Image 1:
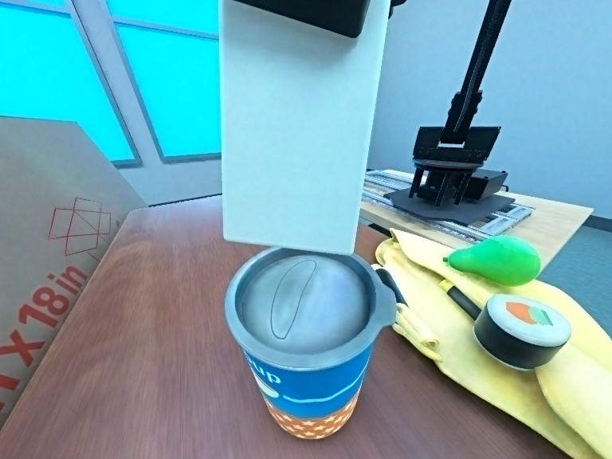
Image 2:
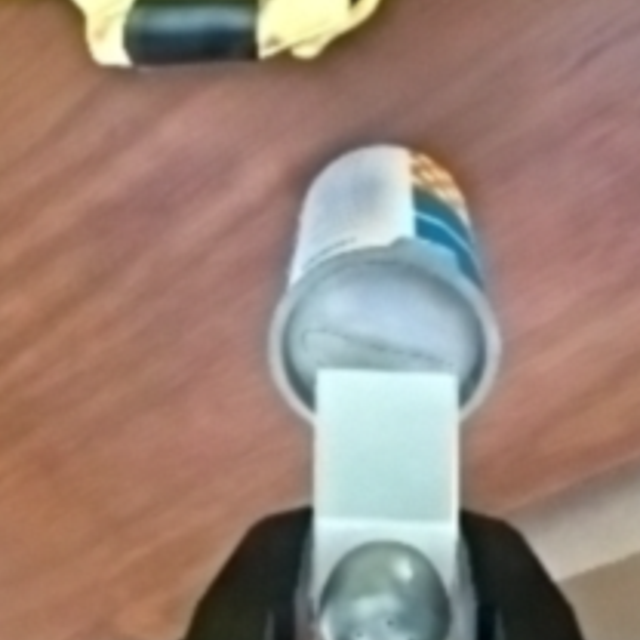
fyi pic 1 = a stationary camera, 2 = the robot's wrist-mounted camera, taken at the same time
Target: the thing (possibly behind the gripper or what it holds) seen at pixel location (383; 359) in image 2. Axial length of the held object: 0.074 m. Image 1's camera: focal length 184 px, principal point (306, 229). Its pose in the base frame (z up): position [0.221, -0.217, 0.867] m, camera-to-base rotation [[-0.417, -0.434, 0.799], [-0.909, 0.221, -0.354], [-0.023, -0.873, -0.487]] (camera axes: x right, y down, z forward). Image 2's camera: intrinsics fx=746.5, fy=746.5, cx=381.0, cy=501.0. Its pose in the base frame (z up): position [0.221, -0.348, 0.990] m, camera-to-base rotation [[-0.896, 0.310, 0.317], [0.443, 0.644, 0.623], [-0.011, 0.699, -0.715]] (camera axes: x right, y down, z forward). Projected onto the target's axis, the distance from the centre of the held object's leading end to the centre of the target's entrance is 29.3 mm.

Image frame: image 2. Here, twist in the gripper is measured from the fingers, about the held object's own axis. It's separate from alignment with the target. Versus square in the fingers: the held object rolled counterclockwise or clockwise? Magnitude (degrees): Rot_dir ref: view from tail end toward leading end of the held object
clockwise, 2 degrees
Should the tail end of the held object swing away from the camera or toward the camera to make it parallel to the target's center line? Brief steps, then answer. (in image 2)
Leading end at (384, 431)
50 mm back along its center line: (384, 560)
If it were straight, that would be at (382, 579)
The difference has a component of 17.9 px toward the camera
At about 3.08 px/mm, that's 17.9 / 3.08 = 5.8 mm
Its tail end leans asin(5.8 / 50) = 7° that way, so its leading end points away from the camera
So: away
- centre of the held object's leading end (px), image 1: (295, 221)
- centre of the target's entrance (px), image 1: (305, 281)
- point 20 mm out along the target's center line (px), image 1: (304, 243)
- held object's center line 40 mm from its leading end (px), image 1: (305, 80)
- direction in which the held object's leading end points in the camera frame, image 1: [-0.09, 0.86, 0.49]
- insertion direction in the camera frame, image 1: [0.02, 0.87, 0.49]
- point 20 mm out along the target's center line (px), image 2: (383, 401)
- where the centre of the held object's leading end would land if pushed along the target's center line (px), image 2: (385, 367)
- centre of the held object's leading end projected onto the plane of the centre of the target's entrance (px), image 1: (298, 282)
